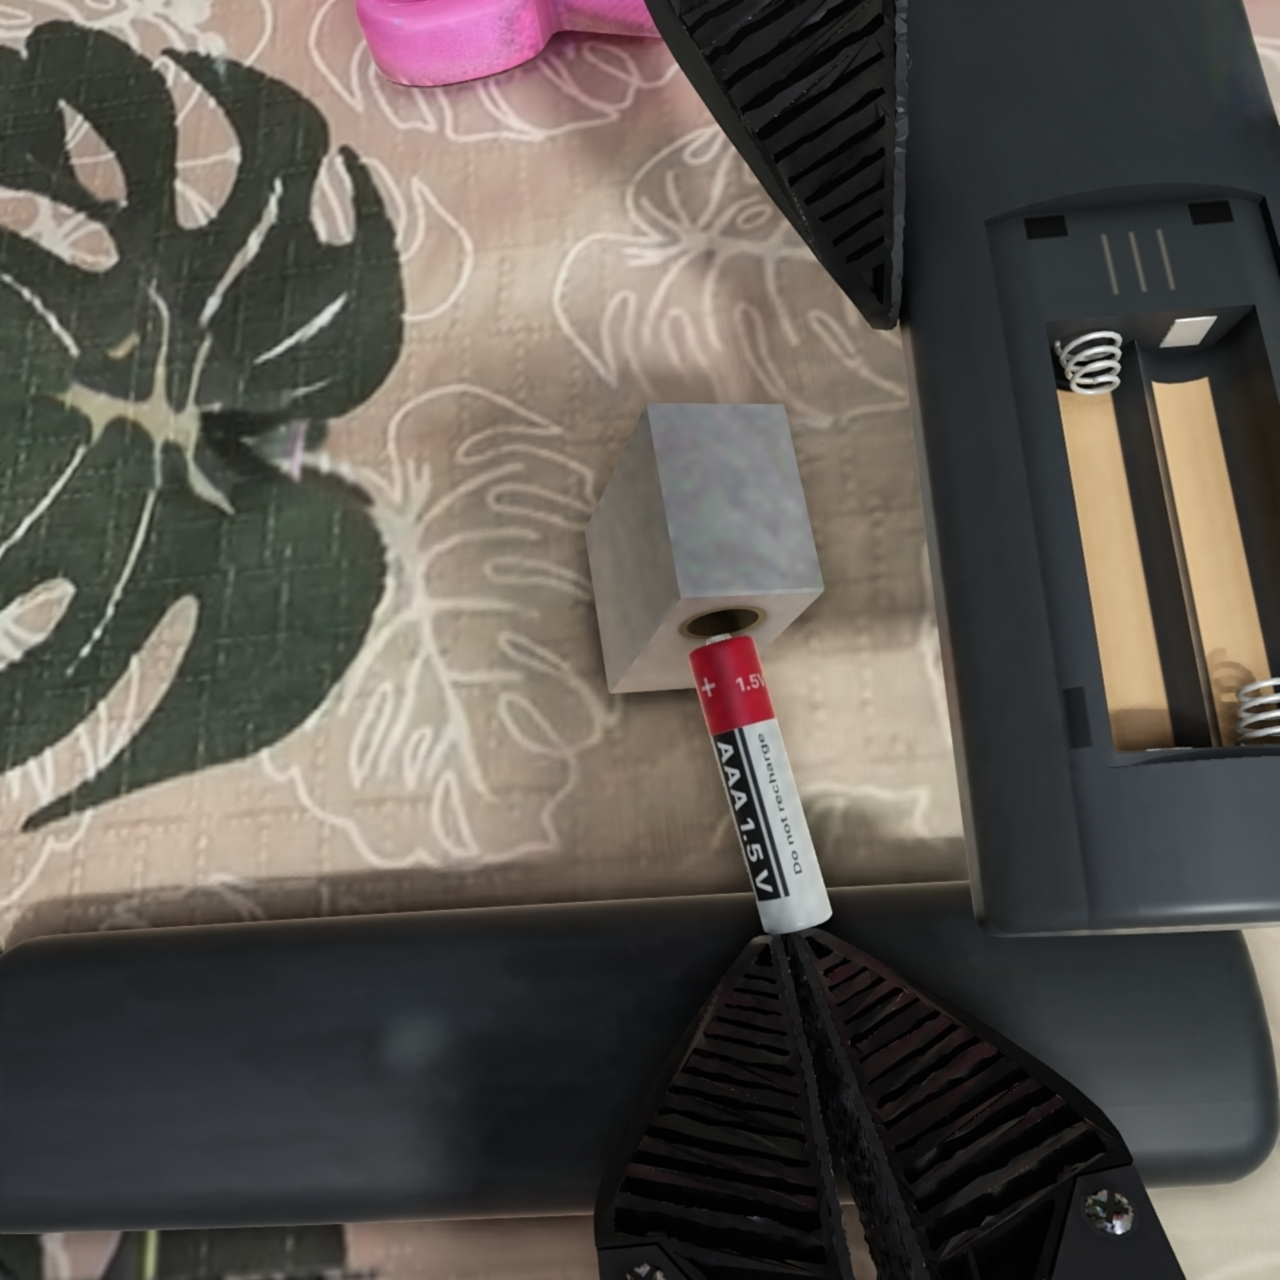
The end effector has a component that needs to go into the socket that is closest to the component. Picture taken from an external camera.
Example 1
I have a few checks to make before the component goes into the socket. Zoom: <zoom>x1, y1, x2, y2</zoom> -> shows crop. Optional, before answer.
<zoom>590, 490, 900, 800</zoom>
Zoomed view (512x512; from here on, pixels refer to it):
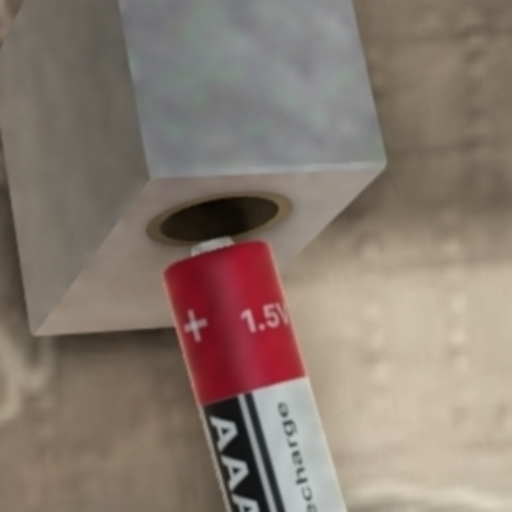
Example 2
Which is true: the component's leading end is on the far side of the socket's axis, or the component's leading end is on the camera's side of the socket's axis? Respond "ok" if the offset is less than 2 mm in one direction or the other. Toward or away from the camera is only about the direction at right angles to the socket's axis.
camera's side
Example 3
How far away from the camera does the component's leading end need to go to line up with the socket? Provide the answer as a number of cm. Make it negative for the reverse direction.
0.36
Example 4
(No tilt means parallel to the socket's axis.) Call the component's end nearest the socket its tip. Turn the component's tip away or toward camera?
away
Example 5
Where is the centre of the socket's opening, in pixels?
(219,219)
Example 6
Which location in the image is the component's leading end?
(210,242)
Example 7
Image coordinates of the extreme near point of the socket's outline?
(215,199)
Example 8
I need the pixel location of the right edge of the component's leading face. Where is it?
(263,227)
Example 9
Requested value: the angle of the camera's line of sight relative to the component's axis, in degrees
84
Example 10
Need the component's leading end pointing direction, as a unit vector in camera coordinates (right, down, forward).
[-0.26, -0.96, 0.11]
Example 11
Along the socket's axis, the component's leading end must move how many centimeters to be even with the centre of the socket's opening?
0.33 cm
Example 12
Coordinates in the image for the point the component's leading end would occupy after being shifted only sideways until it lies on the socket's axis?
(225,252)
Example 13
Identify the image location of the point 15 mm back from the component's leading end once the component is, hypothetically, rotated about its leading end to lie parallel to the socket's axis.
(239,399)
